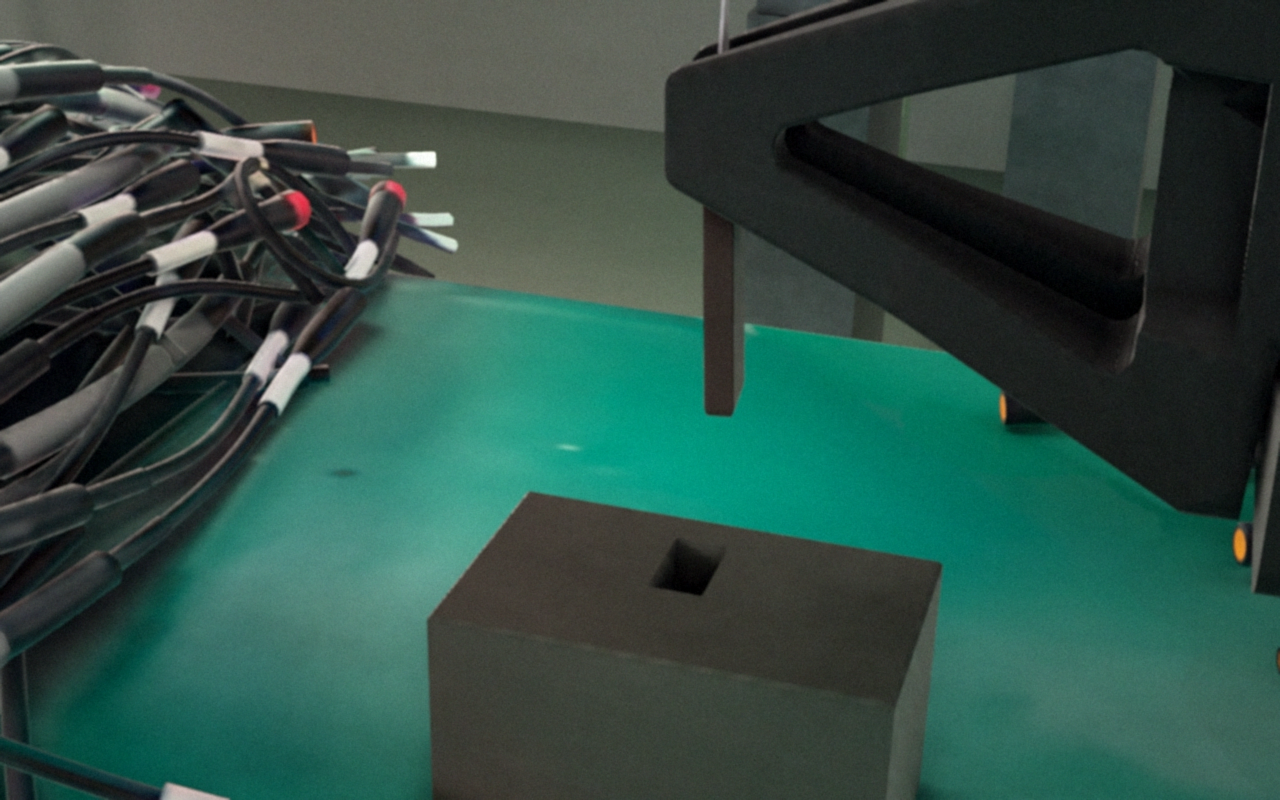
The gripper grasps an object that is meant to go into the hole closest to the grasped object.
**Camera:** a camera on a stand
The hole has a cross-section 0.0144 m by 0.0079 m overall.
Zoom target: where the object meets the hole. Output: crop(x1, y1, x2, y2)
crop(320, 140, 960, 780)
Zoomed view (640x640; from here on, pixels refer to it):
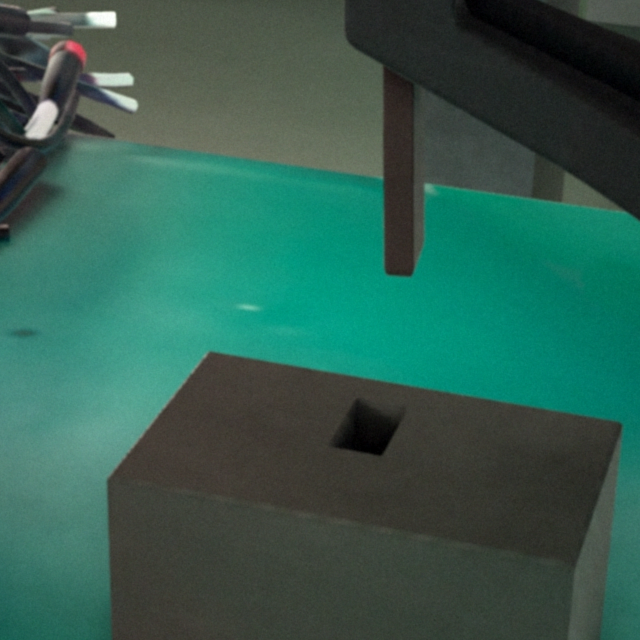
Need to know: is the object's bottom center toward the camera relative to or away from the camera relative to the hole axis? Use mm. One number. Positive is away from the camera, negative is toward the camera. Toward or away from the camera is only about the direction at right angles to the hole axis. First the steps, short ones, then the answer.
Bottom at (404, 264), hole at (369, 426)
Gap along the axis ≈ 26.1 mm
Pushed straight in, it lands at (396, 431)
Its miss has a component of 4.5 px toward the camera
Scale that way ≈ 3.62 px/mm
Offset = 4.5 / 3.62 = 1.2 mm
=> -1.2
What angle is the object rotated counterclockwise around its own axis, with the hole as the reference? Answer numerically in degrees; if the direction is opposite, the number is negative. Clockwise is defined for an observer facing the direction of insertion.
6
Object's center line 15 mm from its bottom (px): (404, 161)
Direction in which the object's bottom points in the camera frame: [0.02, 0.91, 0.42]
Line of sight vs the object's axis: 65°
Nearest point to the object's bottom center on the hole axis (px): (375, 259)
